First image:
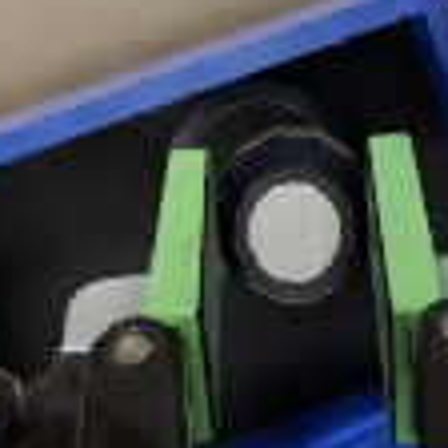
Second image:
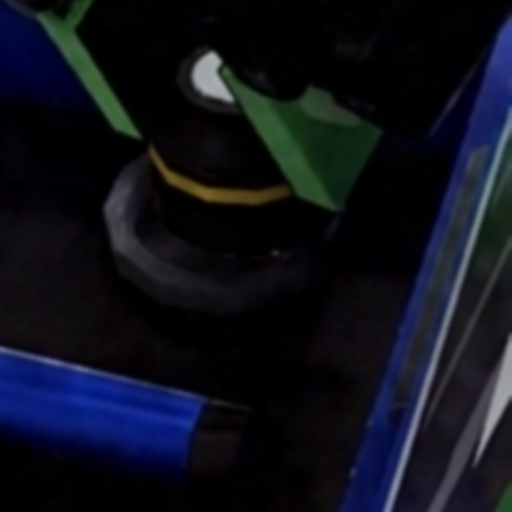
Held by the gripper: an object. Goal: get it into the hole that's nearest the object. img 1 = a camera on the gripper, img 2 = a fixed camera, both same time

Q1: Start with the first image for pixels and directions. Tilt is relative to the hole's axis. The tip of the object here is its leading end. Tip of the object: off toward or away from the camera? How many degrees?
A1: Away, 6°
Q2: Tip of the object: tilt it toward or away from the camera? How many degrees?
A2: Toward, 6°
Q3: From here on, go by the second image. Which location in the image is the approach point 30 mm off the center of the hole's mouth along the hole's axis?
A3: (204, 61)
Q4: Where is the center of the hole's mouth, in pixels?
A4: (223, 203)
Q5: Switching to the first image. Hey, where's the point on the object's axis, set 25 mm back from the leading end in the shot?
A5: (294, 232)
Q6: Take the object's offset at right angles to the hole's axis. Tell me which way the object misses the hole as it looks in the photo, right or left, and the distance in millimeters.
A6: Right, 6.8 millimeters
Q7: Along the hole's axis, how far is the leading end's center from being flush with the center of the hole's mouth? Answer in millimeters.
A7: 5.4 mm
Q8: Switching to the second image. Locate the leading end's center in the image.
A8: (246, 202)
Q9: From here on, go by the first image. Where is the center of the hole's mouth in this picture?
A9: (260, 182)
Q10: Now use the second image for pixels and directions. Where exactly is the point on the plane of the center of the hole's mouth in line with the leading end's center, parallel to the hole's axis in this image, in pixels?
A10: (249, 226)
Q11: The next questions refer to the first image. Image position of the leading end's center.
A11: (294, 202)
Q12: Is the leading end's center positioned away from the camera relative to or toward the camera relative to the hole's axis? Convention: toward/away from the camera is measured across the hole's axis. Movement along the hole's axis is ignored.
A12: away
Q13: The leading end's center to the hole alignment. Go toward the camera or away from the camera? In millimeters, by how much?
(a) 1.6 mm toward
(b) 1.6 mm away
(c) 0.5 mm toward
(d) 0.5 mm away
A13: a
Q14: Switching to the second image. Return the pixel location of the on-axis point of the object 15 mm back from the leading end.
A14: (243, 125)
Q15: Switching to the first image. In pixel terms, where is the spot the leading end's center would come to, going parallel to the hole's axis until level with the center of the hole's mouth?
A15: (294, 193)
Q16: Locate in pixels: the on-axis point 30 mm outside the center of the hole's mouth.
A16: (252, 234)
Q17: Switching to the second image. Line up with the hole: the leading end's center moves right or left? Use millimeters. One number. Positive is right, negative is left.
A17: -3.6
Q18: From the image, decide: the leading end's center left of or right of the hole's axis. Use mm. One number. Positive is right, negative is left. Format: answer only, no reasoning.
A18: 3.6
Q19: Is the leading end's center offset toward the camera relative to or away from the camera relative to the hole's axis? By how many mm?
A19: toward, 6.0 mm
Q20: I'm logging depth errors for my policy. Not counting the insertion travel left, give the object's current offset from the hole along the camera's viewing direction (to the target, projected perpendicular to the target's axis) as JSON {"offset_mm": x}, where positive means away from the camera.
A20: {"offset_mm": -6.0}
